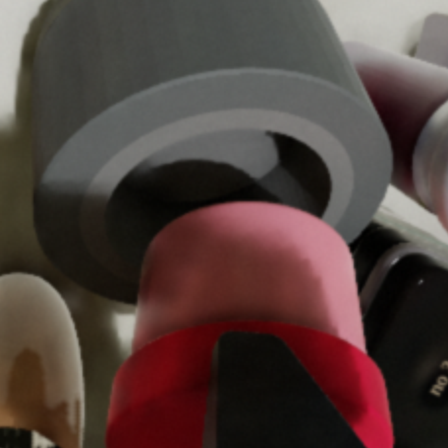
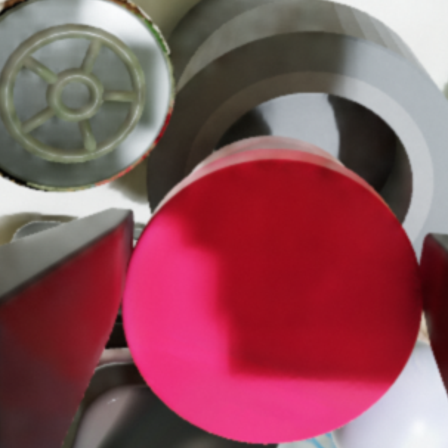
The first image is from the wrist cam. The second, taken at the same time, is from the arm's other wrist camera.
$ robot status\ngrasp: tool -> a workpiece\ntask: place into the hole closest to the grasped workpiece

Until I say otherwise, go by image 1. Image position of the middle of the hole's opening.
[220, 212]
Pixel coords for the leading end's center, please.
[247, 270]
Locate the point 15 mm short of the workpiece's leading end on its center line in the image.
[247, 325]
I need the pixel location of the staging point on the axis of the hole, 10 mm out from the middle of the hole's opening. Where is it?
[229, 247]
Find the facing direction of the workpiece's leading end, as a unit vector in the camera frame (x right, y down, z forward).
[0.01, -0.72, 0.70]
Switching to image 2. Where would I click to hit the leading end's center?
[270, 232]
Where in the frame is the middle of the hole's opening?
[309, 190]
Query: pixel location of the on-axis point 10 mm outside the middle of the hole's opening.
[311, 209]
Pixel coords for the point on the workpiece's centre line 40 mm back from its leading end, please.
[274, 299]
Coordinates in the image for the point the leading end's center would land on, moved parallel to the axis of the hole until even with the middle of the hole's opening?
[271, 213]
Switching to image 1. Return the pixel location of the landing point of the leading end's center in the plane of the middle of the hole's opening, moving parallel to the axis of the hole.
[239, 237]
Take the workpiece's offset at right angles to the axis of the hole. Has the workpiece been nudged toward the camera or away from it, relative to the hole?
Away from it
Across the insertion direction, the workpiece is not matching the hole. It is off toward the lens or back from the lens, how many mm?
Back from the lens, 11.4 mm.
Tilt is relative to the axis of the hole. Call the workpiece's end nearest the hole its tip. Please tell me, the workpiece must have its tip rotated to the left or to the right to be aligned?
To the left.
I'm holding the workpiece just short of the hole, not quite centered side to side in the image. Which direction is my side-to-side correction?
Leftward.
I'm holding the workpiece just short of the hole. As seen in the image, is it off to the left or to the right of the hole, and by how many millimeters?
To the right, 2.7 mm
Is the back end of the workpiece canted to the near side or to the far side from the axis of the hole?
near side
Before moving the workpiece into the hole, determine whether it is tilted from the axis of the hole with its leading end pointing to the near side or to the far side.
far side
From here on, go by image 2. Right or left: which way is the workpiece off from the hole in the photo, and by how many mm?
Left, 9.9 mm
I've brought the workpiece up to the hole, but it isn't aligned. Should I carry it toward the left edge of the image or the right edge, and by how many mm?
The right edge, 9.9 mm
